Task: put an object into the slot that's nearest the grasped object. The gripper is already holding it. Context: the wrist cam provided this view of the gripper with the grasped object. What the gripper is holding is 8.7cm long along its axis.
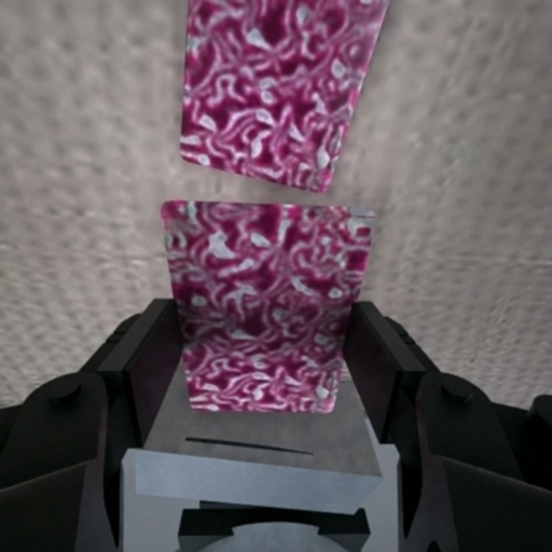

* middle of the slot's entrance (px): x=251, y=445
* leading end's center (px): x=262, y=411
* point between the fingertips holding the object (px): x=264, y=328
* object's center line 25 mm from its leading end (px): x=264, y=369
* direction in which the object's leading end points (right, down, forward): [-0.05, 0.87, 0.50]
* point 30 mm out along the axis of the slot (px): x=265, y=404
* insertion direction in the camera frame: [-0.23, 0.84, 0.48]
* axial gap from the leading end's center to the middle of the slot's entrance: 25 mm
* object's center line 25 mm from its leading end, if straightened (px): x=276, y=370
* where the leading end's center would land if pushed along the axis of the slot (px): x=251, y=445
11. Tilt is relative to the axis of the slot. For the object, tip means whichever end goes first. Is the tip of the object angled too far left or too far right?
Too far right
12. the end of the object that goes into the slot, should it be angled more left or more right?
left
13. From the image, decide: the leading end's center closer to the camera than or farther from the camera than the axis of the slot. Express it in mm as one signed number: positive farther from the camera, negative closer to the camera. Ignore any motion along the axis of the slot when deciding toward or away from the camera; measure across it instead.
0
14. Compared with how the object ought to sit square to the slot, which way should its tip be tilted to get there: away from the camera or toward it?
Toward it
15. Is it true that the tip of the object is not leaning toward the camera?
Yes
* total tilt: 10.7 degrees
